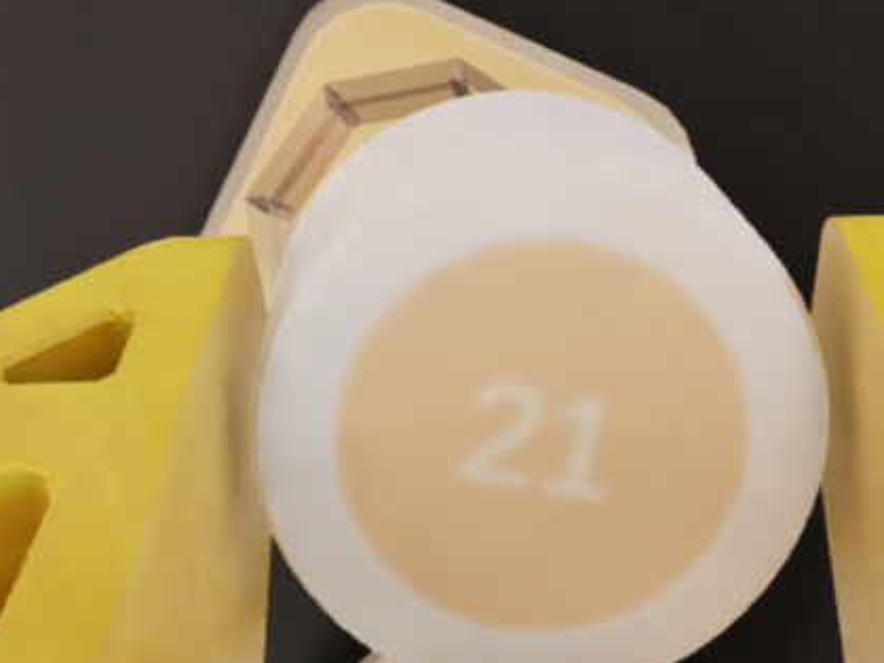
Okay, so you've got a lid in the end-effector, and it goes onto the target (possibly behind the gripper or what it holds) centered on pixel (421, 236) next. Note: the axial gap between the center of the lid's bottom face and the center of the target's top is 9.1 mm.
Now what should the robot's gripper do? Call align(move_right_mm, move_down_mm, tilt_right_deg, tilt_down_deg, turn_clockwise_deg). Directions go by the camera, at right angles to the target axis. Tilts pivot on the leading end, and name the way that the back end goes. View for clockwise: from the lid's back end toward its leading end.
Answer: align(-6.1, -5.9, -4, -15, 0)
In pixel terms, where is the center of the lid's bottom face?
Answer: [516, 331]
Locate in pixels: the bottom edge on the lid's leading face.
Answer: [512, 559]
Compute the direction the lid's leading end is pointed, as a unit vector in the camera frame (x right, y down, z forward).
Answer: [-0.03, -0.23, 0.97]
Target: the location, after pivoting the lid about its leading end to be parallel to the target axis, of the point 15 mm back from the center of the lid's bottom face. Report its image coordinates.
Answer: [514, 335]
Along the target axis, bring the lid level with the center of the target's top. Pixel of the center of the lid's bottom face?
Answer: [517, 329]
